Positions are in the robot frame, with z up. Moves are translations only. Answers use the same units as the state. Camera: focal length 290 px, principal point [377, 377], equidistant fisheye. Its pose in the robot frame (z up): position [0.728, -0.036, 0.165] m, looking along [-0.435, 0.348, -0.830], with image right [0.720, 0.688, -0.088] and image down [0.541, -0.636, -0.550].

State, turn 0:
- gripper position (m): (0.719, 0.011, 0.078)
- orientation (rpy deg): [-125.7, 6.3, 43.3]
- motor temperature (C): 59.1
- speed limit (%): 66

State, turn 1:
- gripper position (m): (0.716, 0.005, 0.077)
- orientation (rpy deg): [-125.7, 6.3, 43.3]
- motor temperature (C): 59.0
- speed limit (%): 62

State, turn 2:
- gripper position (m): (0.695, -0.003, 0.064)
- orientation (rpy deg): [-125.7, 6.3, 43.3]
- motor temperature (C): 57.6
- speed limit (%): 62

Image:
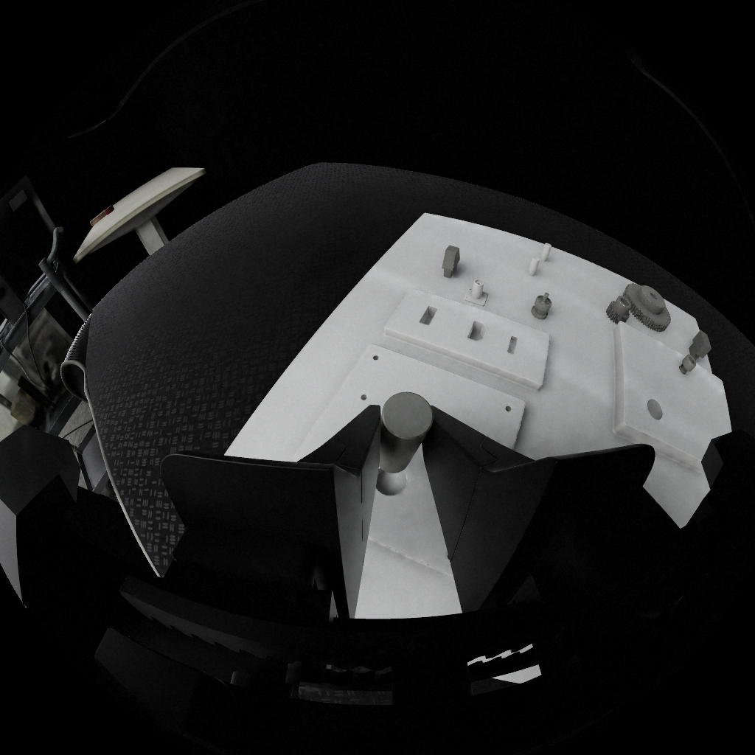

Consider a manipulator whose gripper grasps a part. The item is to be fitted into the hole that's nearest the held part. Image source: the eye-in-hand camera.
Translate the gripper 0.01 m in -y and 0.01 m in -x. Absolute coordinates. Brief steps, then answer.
Now at (0.695, -0.003, 0.064)
Move by (-0.010, -0.010, 0.000)
x: 0.695 - 0.010 = 0.685
y: -0.003 - 0.010 = -0.013
z: 0.064 + 0.000 = 0.064
Final answer: (0.685, -0.013, 0.064)
